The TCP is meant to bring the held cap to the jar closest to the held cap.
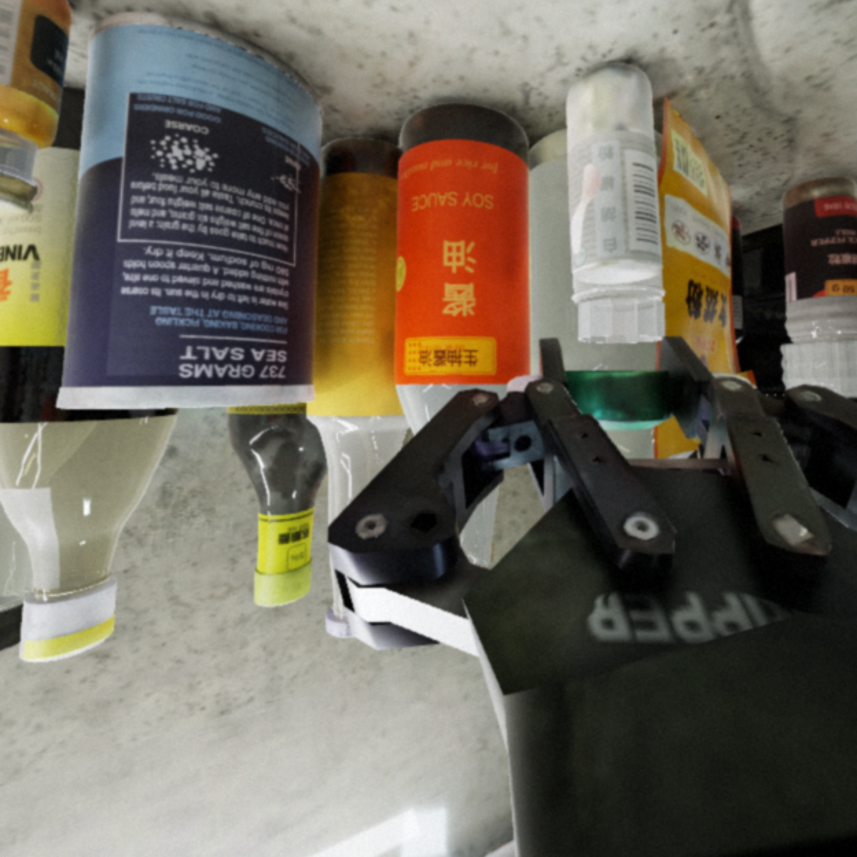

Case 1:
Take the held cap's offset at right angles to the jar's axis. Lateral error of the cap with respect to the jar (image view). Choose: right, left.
Left
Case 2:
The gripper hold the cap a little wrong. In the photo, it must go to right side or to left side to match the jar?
Right side
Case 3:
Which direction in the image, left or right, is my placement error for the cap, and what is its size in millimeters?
Left, 3.6 mm
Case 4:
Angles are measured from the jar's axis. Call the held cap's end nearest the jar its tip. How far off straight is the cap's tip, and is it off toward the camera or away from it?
2.1°, toward the camera
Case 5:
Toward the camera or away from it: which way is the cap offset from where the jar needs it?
Toward
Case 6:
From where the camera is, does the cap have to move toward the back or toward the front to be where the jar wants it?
back
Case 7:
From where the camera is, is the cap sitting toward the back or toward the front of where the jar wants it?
front
